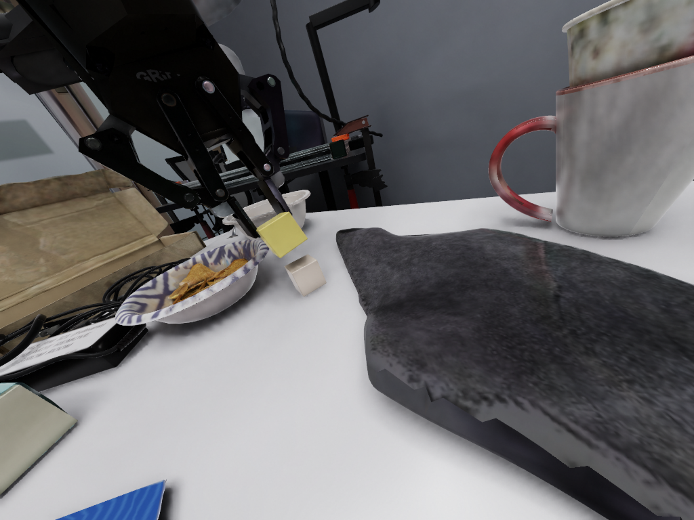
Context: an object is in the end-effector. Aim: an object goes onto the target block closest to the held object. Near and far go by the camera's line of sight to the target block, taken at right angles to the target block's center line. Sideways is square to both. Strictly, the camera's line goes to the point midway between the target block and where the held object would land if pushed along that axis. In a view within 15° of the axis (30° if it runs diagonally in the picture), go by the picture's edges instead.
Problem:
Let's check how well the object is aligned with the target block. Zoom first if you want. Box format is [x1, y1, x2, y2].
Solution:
[250, 210, 350, 310]
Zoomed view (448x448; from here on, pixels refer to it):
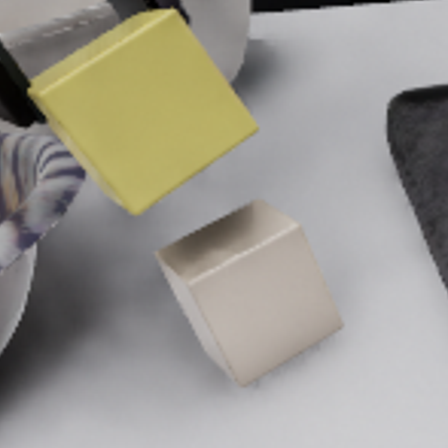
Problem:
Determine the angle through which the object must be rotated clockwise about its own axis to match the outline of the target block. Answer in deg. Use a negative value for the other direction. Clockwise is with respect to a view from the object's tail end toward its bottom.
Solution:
-1
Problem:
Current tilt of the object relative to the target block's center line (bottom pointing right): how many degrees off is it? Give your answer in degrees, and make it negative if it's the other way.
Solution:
11
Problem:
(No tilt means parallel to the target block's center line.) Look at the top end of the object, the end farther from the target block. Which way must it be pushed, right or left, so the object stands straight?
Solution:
Right
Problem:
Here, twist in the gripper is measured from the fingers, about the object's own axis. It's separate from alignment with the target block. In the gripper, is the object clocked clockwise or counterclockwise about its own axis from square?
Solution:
clockwise
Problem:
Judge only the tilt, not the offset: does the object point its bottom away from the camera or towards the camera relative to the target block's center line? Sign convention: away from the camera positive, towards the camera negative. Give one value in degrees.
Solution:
-6
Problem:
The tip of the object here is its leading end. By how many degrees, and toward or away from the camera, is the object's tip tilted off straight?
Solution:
6 degrees, toward the camera.
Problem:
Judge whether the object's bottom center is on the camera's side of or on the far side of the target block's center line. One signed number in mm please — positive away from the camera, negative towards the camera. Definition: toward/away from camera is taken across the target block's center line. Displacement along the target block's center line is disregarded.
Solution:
1.0
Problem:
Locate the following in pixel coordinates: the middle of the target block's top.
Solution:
x=225, y=236
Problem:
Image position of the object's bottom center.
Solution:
x=181, y=164
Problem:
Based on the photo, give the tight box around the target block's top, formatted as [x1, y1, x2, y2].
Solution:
[150, 195, 302, 283]
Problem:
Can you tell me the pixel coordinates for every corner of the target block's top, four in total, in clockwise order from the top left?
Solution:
x=150, y=251, x=259, y=195, x=302, y=221, x=186, y=283
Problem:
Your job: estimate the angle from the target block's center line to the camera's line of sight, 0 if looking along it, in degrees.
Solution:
66
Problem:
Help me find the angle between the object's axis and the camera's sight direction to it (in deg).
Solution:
77
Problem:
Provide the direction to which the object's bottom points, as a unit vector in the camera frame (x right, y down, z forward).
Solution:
[0.46, 0.79, 0.41]
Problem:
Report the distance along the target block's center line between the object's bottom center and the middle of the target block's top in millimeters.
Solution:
18.3 mm
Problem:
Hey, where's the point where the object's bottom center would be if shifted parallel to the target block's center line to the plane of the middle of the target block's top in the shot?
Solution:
x=214, y=239
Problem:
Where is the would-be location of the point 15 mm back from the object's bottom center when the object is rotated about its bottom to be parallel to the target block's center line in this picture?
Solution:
x=152, y=98
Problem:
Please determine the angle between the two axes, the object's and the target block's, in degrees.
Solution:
13
